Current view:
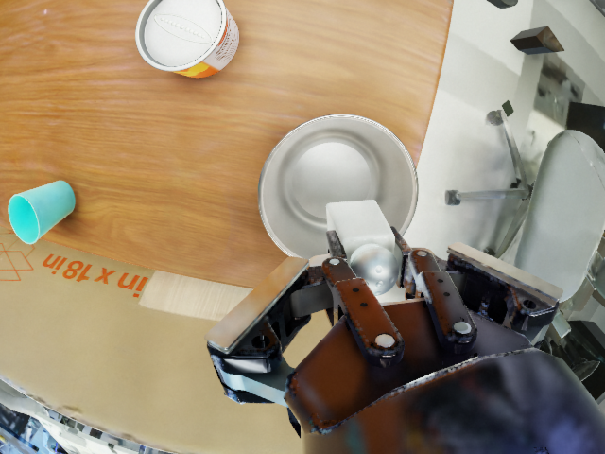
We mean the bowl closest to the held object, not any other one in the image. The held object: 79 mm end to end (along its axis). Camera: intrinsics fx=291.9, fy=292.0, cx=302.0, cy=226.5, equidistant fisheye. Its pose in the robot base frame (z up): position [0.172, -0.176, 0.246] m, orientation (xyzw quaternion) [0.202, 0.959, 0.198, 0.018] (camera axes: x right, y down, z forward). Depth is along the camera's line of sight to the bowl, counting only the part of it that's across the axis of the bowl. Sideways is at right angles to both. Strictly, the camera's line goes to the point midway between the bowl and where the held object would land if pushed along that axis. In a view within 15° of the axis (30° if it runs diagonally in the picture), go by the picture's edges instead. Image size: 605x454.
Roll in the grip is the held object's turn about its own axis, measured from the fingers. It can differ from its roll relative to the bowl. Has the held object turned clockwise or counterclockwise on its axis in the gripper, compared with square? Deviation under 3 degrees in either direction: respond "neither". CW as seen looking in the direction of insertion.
neither
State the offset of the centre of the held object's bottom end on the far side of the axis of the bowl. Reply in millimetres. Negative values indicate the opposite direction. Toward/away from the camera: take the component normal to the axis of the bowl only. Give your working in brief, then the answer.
Leading end at (351, 224), bowl at (341, 198)
Gap along the axis ≈ 6.7 mm
Pushed straight in, it lands at (349, 221)
Its miss has a component of 23.6 px farther from the camera
Scale that way ≈ 1.28 px/mm
Offset = 23.6 / 1.28 = 18.4 mm
Answer: +18.4
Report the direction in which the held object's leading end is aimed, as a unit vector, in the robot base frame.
[-0.02, 0.04, -1.00]
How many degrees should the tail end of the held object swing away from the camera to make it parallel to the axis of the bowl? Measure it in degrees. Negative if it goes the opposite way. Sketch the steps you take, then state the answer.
If it were straight, the held object would be seen about 25° from end-on
It's seen about 23° from end-on
Its tail end leans 25 - 23 = 2° closer to the camera, so its leading end points farther from the camera
Answer: +2
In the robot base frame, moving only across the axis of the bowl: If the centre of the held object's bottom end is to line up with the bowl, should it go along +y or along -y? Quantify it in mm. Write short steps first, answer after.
Move right ≈ 2.6 mm, along [-0.99, -0.12, 0.00]
Move farther from the camera ≈ -18.5 mm, along [-0.12, 0.99, 0.00]
y: 2.6 × -0.12 + -18.5 × 0.99 = -18.6 mm
Answer: -y, 18.6 mm
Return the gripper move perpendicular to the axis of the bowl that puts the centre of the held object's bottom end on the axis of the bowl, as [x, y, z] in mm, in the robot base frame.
[-0.4, -18.6, 0.0]
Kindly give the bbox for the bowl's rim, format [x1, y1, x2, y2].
[260, 117, 415, 268]
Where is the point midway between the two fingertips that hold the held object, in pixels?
(360, 242)
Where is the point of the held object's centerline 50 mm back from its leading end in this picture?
(366, 256)
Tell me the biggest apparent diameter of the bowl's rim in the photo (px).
156 px
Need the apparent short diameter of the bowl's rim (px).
148 px
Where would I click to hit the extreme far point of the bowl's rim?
(373, 258)
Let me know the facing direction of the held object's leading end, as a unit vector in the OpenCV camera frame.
[-0.01, -0.36, 0.93]
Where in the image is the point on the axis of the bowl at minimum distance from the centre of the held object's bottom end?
(343, 201)
